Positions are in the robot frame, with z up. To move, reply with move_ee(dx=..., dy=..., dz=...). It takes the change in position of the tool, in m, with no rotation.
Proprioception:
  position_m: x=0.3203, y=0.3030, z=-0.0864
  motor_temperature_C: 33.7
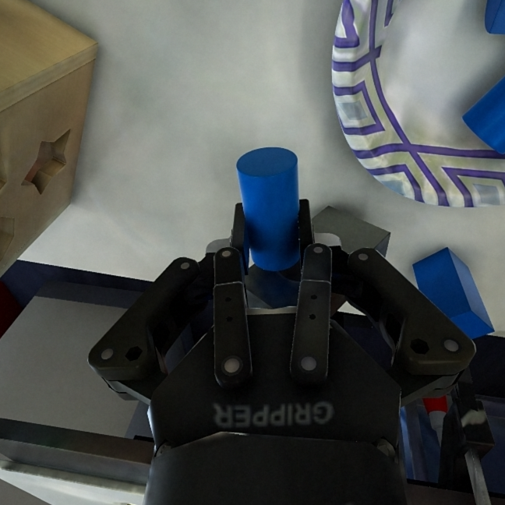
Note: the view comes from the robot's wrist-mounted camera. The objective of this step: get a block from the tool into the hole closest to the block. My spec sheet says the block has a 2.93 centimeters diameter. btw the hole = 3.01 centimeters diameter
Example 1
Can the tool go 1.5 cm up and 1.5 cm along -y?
move_ee(dx=0.0000, dy=-0.0150, dz=0.0150)
